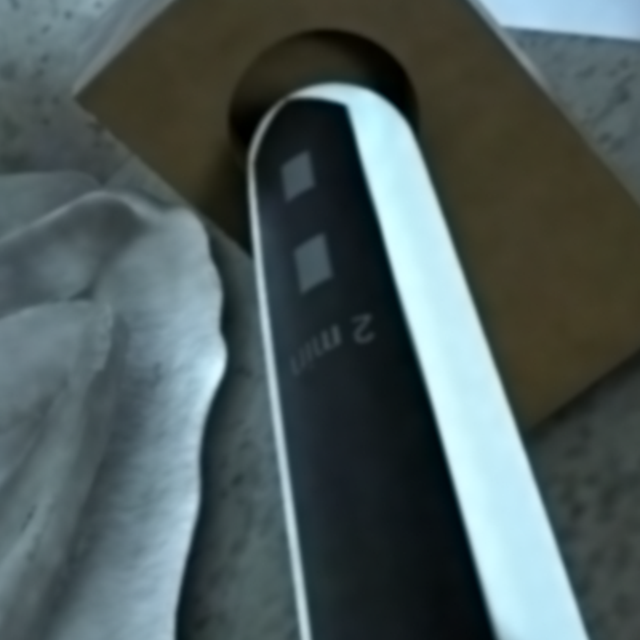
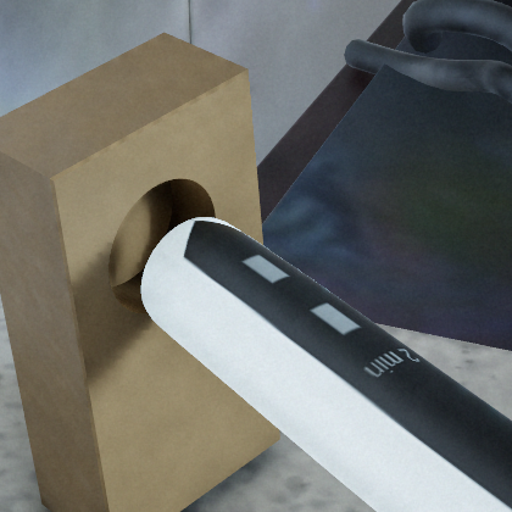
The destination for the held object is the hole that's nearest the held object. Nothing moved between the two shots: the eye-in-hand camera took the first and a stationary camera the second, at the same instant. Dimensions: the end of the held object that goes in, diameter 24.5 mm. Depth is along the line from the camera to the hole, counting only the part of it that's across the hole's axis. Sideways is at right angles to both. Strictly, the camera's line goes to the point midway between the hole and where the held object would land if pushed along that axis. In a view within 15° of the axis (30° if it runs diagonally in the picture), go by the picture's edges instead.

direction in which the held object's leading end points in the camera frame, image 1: [-0.11, -0.65, 0.75]
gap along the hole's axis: 7 mm
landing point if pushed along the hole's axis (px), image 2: (160, 254)
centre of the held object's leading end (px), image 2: (184, 267)
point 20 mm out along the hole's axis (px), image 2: (234, 286)
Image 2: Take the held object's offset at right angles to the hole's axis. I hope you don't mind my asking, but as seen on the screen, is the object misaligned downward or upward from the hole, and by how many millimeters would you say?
Downward, 2 mm
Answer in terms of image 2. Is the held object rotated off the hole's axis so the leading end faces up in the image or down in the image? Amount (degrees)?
up, 5°
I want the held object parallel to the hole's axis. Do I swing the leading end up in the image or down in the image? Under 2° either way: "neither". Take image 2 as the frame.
down
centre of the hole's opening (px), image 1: (324, 123)
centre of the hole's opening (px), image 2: (163, 246)
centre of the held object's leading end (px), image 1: (331, 154)
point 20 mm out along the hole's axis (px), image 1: (341, 185)
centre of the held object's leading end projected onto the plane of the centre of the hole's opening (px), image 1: (325, 134)
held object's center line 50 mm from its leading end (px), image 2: (367, 400)
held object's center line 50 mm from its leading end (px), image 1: (380, 381)
